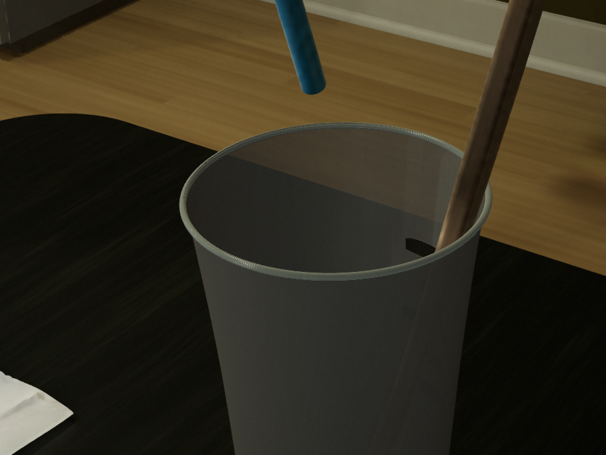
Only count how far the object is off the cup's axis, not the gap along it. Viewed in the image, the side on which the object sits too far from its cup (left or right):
Left
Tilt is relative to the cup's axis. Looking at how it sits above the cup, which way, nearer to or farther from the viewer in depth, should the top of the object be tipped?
Away from the viewer
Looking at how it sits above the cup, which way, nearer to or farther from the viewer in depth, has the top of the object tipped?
Toward the viewer
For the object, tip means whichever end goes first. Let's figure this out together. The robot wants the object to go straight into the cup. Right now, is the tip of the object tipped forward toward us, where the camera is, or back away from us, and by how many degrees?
Back away from us, 15 degrees.
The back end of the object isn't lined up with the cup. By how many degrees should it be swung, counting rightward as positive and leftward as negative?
+11°
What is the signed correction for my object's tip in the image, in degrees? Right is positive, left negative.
-11°
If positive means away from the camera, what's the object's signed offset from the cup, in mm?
-37.8 mm
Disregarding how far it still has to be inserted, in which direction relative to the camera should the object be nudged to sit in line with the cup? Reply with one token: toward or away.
away
